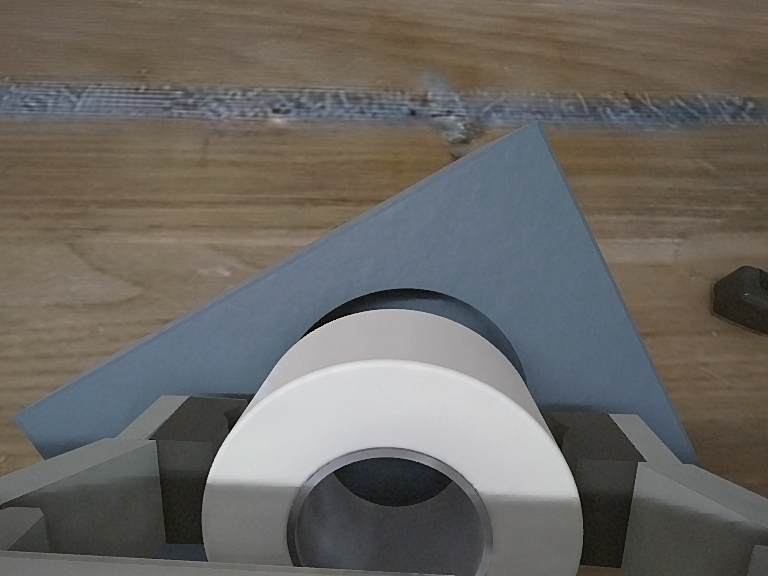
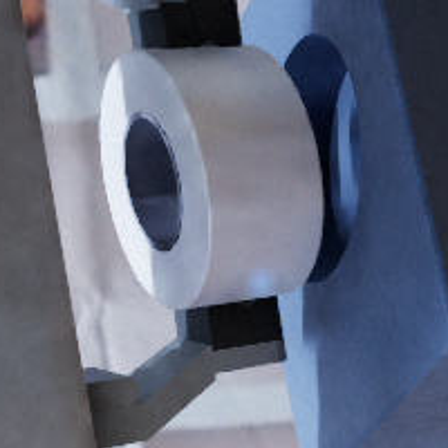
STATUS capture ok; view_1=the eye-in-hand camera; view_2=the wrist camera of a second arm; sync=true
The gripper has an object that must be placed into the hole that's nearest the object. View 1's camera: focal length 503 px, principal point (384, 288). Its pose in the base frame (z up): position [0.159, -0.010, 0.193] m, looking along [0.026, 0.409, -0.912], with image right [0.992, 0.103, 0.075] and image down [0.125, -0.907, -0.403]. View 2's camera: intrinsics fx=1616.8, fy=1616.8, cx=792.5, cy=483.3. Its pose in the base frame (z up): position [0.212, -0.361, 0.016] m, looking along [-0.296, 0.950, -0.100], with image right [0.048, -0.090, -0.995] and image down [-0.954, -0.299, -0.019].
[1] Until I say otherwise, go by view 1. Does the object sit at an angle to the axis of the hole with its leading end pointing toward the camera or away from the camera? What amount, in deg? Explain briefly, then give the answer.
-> Leading end at (394, 445)
20 mm back along its center line: (390, 517)
If it were straight, that would be at (410, 506)
The difference has a component of 5.6 px away from the camera
At about 6.19 px/mm, that's 5.6 / 6.19 = 0.9 mm
Its tail end leans asin(0.9 / 20) = 3° that way, so its leading end points toward the camera
=> toward, 3°
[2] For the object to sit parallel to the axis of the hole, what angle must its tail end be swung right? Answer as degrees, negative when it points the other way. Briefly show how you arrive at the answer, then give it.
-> Leading end at (394, 445)
20 mm back along its center line: (390, 517)
If it were straight, that would be at (410, 506)
The difference has a component of 22.6 px left
At about 6.8 px/mm, that's 22.6 / 6.8 = 3.3 mm
Its tail end leans asin(3.3 / 20) = 9° that way, so its leading end points right
=> 9
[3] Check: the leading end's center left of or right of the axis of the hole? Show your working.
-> Leading end at (394, 445), hole at (403, 416)
Gap along the axis ≈ 10.8 mm
Pushed straight in, it lands at (388, 421)
Its miss has a component of 16.3 px left
Scale that way ≈ 4.82 px/mm
Offset = 16.3 / 4.82 = 3.4 mm
=> left
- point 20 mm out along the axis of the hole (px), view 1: (419, 463)
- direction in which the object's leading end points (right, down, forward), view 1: [0.05, -0.23, 0.97]
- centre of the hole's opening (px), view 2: (311, 159)
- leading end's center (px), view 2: (264, 171)
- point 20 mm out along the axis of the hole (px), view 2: (220, 153)
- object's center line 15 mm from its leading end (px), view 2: (197, 177)
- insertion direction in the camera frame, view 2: [0.79, -0.06, 0.61]
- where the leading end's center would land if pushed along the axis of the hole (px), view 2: (313, 174)
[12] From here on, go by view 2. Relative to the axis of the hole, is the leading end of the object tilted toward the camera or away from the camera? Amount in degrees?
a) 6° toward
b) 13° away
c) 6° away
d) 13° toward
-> c
